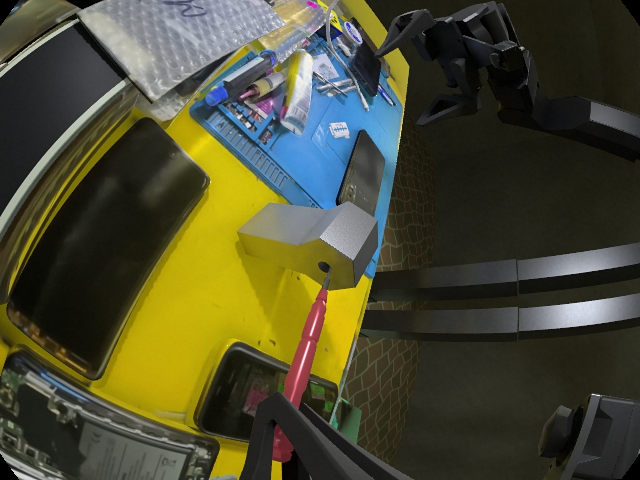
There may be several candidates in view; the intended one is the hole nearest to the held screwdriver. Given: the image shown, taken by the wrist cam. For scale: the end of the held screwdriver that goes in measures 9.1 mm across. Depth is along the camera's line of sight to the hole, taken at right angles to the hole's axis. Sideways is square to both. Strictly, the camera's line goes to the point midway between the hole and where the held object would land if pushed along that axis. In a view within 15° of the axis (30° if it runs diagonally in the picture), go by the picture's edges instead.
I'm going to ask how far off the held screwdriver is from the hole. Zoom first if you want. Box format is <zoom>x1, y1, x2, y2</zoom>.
<zoom>280, 240, 380, 340</zoom>
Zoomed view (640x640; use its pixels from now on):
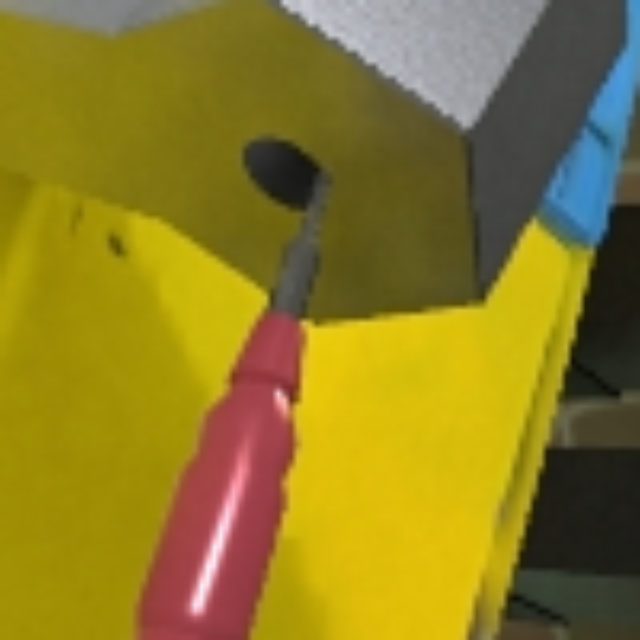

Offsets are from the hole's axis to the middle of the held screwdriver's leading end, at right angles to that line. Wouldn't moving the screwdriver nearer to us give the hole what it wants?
No

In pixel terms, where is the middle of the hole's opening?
[285, 174]

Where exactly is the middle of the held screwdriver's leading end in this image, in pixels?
[327, 167]

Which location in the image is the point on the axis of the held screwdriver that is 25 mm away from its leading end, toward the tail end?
[267, 371]

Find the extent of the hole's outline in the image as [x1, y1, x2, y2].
[242, 136, 329, 211]

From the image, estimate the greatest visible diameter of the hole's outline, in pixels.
99

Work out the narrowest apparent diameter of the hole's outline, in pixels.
58

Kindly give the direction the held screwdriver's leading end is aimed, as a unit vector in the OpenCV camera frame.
[0.25, -0.70, 0.67]

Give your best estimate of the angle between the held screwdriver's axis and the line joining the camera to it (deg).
52.6

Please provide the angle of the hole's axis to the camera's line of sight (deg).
54.0

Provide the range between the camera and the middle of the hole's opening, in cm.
18.2 cm

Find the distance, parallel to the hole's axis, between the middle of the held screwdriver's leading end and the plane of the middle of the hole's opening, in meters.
0.003 m

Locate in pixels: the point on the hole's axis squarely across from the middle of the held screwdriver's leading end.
[274, 190]

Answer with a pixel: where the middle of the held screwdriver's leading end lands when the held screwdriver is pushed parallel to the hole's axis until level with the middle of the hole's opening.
[338, 151]
